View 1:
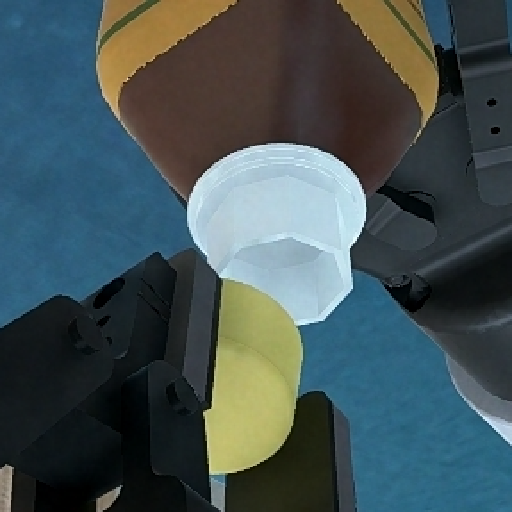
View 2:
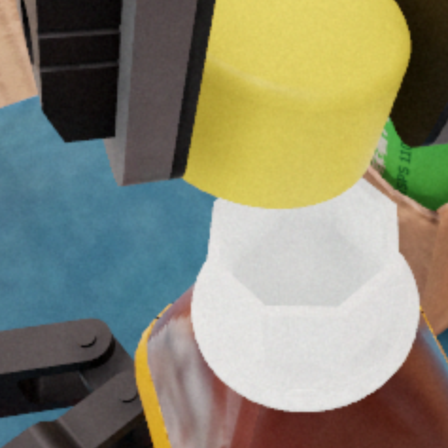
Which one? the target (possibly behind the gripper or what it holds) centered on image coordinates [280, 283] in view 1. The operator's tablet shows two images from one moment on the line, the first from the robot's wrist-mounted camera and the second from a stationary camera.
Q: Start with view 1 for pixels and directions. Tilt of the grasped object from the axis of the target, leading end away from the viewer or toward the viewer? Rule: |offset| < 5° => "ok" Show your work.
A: If it were straight, the grasped object would be seen about 50° from end-on
It's seen about 39° from end-on
Its rear end leans 50 - 39 = 11° toward the viewer, so its leading end points away from the viewer
Answer: away
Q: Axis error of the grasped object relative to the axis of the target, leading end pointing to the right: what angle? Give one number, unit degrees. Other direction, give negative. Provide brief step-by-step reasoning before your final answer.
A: Leading end at (216, 347)
10 mm back along its center line: (208, 383)
If it were straight, that would be at (216, 392)
The difference has a component of 7.6 px to the left
At about 5.79 px/mm, that's 7.6 / 5.79 = 1.3 mm
Its rear end leans asin(1.3 / 10) = 7° that way, so its leading end points to the right
Answer: 7
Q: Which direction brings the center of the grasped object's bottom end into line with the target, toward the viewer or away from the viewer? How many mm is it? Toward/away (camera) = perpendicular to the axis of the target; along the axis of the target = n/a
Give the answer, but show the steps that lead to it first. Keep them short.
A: View 1: leading end at (216, 347), target at (280, 283)
View 2: leading end at (259, 118), target at (304, 233)
Let g be the gap along the axis, d the offset away from view 1's camera, and s the offset to the right in view 1
s ≈ -11.7 mm
In view 1 it looks 10.7 mm out along the axis: 0.74 g + 0.68 d + 0.03 s = 10.7
In view 2 it looks -5.3 mm across the axis (right is positive): -0.96 d - 0.3 s = -5.3
Solving: g = 6.5 mm, d = 9.2 mm
Answer: toward, 9.2 mm
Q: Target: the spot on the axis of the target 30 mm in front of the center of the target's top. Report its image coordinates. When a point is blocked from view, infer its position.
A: (288, 422)
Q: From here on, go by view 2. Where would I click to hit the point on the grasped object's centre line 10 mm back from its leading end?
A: (274, 57)
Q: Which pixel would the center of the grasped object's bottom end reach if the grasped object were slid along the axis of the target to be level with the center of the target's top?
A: (262, 151)
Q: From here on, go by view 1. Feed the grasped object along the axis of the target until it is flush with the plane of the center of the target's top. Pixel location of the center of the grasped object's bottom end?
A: (215, 320)
